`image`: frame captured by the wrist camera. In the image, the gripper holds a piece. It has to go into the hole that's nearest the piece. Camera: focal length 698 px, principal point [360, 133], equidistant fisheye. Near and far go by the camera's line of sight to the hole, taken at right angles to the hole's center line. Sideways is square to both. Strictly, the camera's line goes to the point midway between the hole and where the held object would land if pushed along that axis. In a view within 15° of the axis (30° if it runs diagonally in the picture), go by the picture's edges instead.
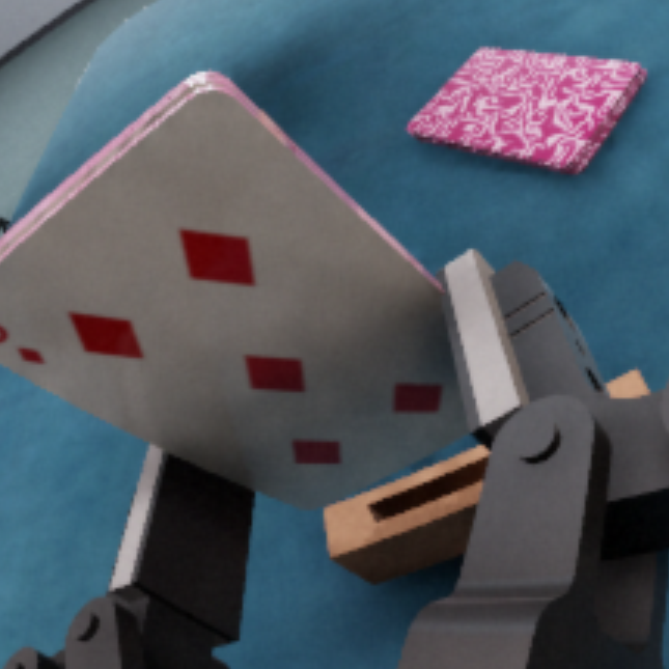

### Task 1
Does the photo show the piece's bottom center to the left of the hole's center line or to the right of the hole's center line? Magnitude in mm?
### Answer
left, 7.6 mm
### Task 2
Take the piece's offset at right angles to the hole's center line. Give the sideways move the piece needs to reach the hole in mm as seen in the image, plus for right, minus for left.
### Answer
+7.6 mm
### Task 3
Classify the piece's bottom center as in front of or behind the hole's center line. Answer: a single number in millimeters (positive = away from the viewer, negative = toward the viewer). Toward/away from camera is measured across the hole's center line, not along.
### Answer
-2.1
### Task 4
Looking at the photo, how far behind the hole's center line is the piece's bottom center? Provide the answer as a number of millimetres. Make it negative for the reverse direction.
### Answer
-2.1
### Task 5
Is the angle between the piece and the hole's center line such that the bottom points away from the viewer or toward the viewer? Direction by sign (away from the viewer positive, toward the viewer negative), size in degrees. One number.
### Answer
2
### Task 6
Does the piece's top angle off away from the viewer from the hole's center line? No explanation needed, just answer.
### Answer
no
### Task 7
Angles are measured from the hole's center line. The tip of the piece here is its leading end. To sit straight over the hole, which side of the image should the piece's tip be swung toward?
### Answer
Left
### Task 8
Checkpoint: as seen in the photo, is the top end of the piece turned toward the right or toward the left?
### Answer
left
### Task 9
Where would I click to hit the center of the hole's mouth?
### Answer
[484, 468]
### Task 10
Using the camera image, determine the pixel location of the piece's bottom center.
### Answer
[418, 449]
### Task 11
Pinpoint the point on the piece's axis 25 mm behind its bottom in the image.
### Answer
[343, 407]
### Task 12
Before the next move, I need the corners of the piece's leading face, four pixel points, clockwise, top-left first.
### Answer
[307, 493], [536, 371], [545, 391], [310, 513]
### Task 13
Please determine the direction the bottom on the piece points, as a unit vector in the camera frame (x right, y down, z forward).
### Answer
[0.57, 0.61, 0.55]
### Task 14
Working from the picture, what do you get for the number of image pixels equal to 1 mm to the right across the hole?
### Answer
4.4
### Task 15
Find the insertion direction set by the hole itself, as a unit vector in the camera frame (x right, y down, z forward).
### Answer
[0.46, 0.73, 0.50]
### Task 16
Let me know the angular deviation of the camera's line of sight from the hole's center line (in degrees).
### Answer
32°
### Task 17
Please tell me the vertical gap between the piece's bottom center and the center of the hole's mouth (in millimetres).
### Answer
25.2 mm
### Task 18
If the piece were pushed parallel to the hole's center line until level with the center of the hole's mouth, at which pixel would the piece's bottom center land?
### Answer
[464, 495]
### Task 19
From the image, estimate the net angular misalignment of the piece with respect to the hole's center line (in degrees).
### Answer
10°
